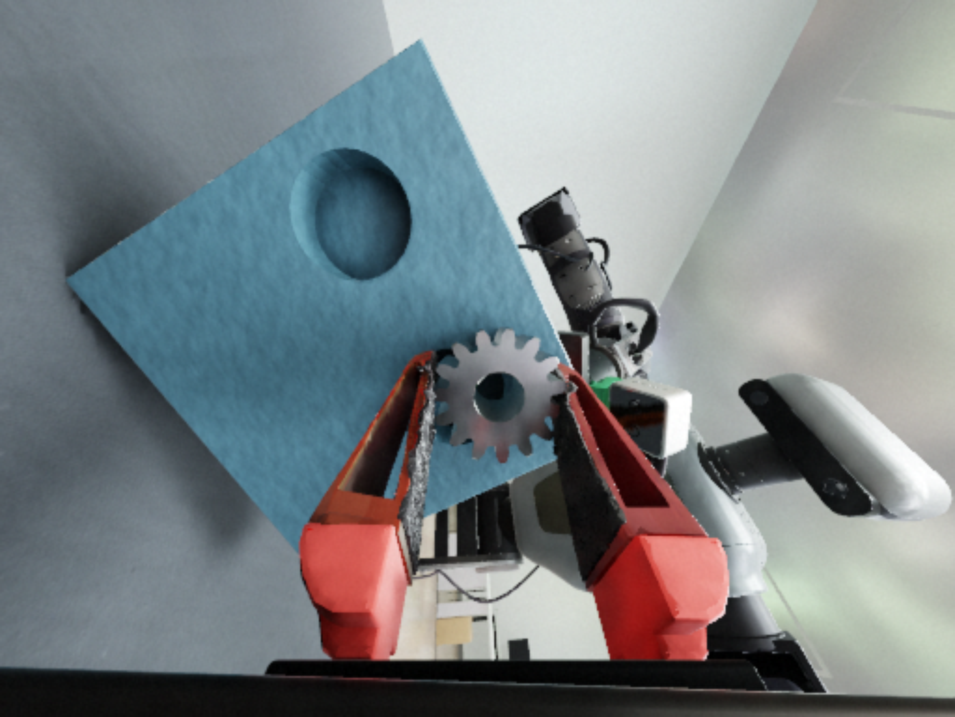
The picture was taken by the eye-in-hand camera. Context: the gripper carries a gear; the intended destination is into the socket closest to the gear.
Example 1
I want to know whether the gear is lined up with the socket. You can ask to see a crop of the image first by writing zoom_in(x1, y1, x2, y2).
zoom_in(330, 230, 620, 520)
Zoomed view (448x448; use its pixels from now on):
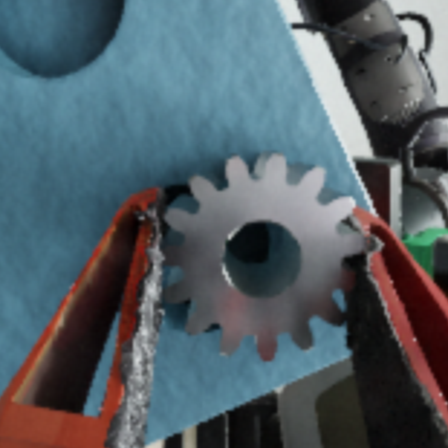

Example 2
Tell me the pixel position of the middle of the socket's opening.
[194, 261]

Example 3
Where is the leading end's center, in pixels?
[253, 234]

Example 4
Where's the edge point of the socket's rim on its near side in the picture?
[196, 182]

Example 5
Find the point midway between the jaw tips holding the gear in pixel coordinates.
[252, 217]

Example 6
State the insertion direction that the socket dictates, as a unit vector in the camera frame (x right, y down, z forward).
[0.00, -0.24, 0.97]

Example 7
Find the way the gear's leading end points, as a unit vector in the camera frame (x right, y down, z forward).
[-0.01, -0.11, 0.99]

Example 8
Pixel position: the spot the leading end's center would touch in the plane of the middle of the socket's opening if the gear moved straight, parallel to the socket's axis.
[252, 230]

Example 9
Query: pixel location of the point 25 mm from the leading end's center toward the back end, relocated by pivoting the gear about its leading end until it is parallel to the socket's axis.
[260, 275]

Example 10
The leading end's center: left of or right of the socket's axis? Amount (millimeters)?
right, 15.1 mm

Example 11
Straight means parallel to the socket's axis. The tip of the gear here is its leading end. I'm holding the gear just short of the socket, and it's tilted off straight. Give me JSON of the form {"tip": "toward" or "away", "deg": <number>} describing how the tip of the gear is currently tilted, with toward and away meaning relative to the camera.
{"tip": "away", "deg": 7}

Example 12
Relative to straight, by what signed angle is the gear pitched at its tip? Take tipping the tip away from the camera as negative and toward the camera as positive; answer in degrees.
-7°

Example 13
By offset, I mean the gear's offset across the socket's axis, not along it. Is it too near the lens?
Yes
